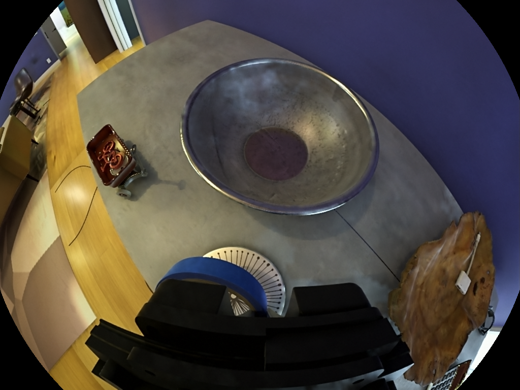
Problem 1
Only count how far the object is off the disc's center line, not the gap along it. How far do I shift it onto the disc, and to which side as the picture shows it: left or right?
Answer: 16 mm to the right
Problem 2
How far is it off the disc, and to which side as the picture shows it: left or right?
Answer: 16 mm to the left
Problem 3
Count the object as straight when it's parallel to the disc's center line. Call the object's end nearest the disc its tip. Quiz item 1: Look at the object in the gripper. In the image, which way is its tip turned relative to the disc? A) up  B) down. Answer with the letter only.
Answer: A
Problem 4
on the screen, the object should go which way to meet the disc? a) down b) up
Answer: b
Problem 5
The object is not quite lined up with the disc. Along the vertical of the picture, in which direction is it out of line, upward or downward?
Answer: Downward
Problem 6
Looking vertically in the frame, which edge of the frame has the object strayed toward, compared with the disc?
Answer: The bottom edge
